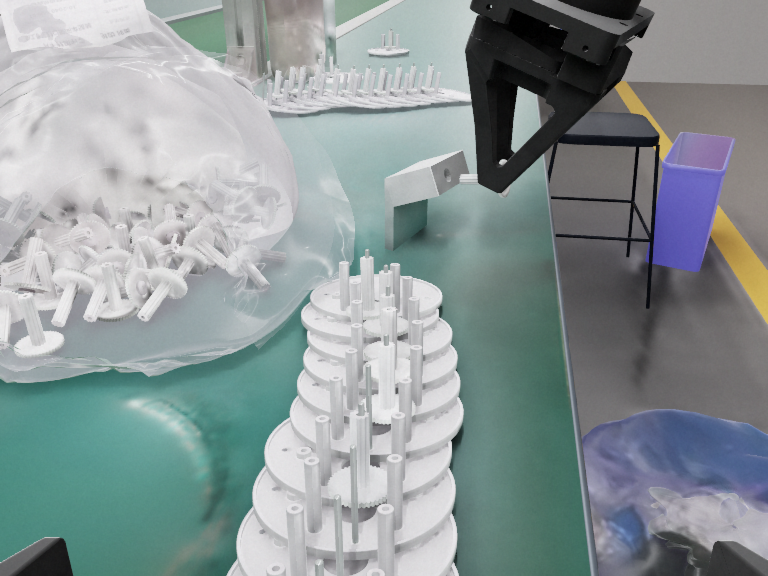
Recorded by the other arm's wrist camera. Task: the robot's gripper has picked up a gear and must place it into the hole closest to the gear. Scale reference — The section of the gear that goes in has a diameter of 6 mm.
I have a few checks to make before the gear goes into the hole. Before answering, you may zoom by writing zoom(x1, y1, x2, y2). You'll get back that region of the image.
zoom(420, 130, 520, 230)
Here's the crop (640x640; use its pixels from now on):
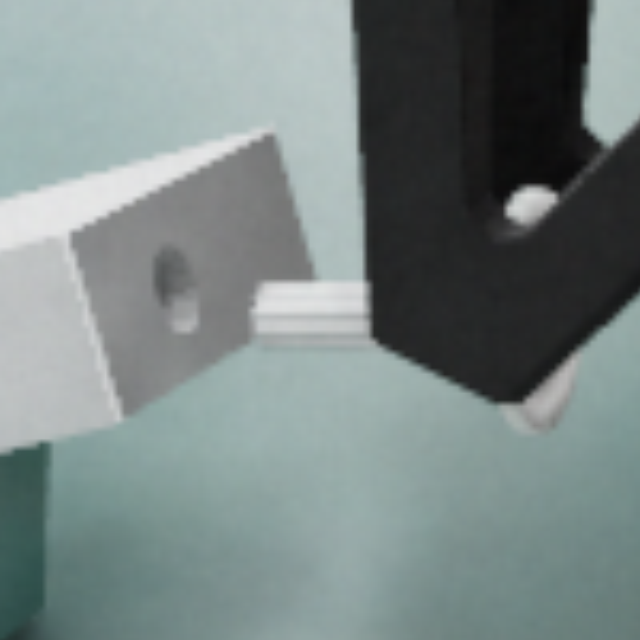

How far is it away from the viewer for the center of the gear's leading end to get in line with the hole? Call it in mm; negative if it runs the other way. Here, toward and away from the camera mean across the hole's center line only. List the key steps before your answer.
Leading end at (265, 317), hole at (176, 289)
Gap along the axis ≈ 7.2 mm
Pushed straight in, it lands at (194, 334)
Its miss has a component of 6.4 px away from the viewer
Scale that way ≈ 4.97 px/mm
Offset = 6.4 / 4.97 = 1.3 mm
So: -1.3

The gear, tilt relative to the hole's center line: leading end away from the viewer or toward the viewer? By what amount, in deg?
2° toward

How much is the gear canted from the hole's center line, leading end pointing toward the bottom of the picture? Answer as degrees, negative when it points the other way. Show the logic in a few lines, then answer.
Leading end at (265, 317)
10 mm back along its center line: (370, 315)
If it were straight, that would be at (366, 292)
The difference has a component of 23.4 px toward the bottom of the picture
At about 11.45 px/mm, that's 23.4 / 11.45 = 2.0 mm
Its tail end leans asin(2.0 / 10) = 12° that way, so its leading end points toward the top of the picture
So: -12
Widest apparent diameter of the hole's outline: 92 px
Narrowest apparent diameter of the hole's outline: 40 px
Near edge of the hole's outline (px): (156, 294)
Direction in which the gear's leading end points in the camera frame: [-0.87, -0.06, 0.49]
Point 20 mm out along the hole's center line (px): (377, 238)
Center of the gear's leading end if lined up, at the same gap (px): (248, 271)
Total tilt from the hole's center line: 12°
